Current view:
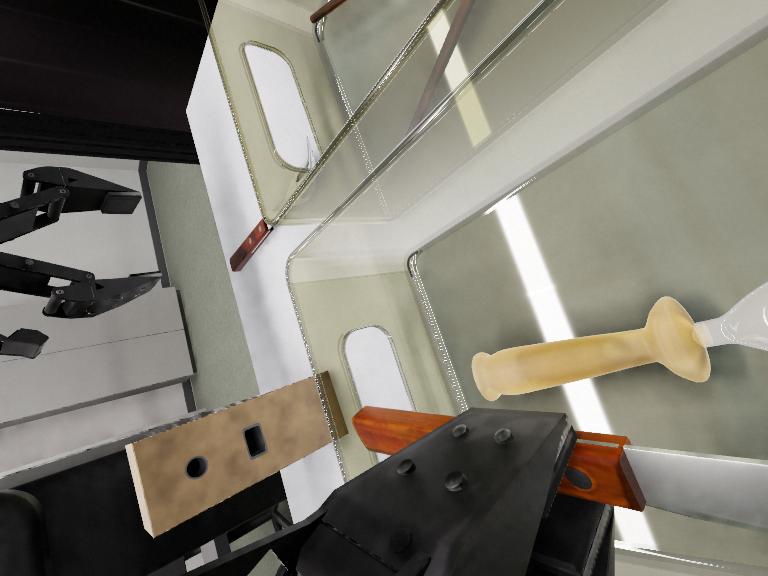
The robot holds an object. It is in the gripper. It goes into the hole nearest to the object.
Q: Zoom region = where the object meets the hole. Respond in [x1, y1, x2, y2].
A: [150, 320, 380, 550]
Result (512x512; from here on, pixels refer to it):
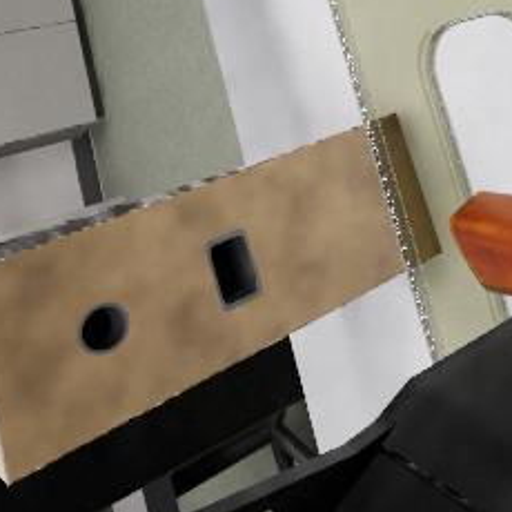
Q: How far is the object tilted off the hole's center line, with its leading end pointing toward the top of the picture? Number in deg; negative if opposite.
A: 9
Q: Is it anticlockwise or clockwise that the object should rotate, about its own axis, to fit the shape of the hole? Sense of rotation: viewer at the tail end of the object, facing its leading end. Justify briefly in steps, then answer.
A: Across its leading end, its midline runs from [462, 257] to [498, 222]
Matched to the hole, that would run from [459, 250] to [501, 228]
So it's rolled about 16° anticlockwise
Answer: clockwise
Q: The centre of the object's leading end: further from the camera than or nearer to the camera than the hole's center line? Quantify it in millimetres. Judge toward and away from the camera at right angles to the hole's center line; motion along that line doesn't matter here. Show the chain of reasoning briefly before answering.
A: Leading end at [480, 239], hole at [234, 269]
Gap along the axis ≈ 124.7 mm
Pushed straight in, it lands at [241, 268]
Its miss has a component of 7.2 px further from the camera
Scale that way ≈ 3.44 px/mm
Offset = 7.2 / 3.44 = 2.1 mm
Answer: further, 2.1 mm
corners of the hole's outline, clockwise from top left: [208, 247], [242, 233], [259, 289], [225, 306]
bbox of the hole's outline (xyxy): [208, 233, 259, 306]
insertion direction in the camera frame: [-0.60, 0.35, 0.72]
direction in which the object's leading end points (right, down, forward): [-0.59, 0.21, 0.78]
